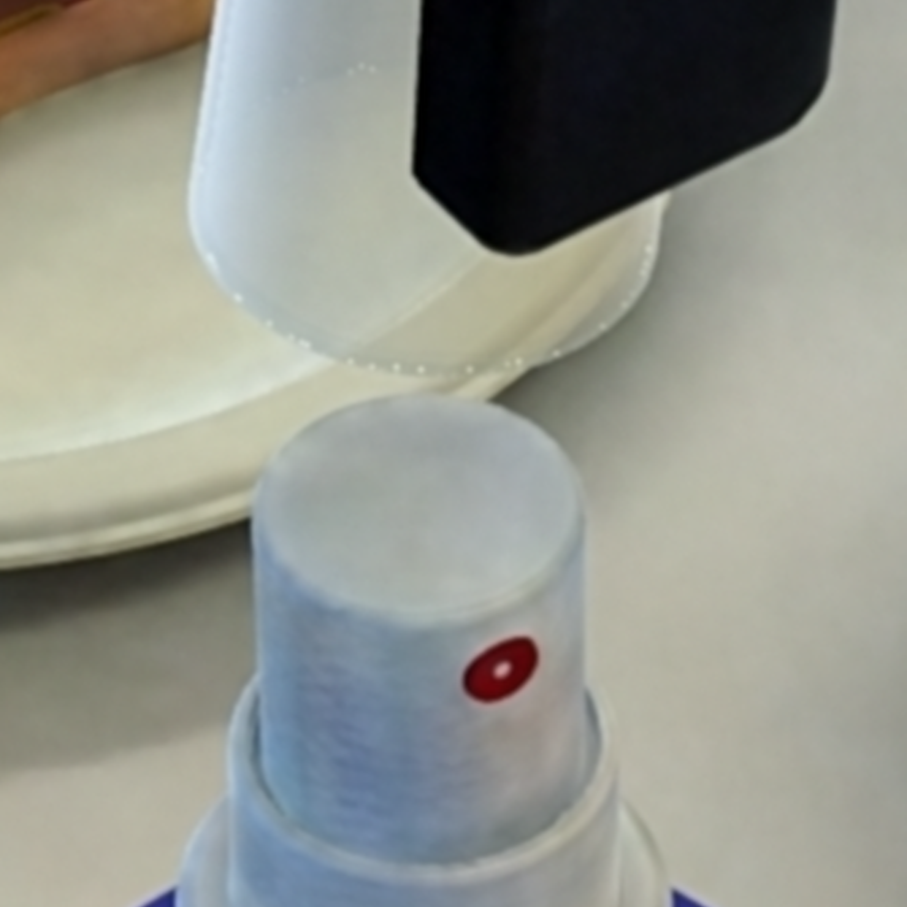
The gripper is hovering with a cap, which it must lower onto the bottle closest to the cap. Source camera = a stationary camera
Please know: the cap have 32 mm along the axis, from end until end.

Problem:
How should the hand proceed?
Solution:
Swing the cap's top 5 degrees left, pivoting on its bottom. Move the cap 12 mm toward the camera. Then push it straight on.
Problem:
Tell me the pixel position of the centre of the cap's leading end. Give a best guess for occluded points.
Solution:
(423, 217)
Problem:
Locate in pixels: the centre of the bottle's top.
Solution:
(419, 500)
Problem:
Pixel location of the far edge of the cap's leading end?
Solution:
(423, 63)
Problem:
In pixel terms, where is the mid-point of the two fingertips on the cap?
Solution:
(451, 12)
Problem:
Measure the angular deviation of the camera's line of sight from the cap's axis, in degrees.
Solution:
48 degrees
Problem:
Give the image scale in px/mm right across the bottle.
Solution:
19.4
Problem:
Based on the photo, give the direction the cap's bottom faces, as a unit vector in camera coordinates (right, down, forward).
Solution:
[-0.06, 0.74, 0.67]
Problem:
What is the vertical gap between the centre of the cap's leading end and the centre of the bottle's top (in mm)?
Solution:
9 mm
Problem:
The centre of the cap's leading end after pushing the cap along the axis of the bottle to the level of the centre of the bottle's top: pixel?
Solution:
(423, 337)
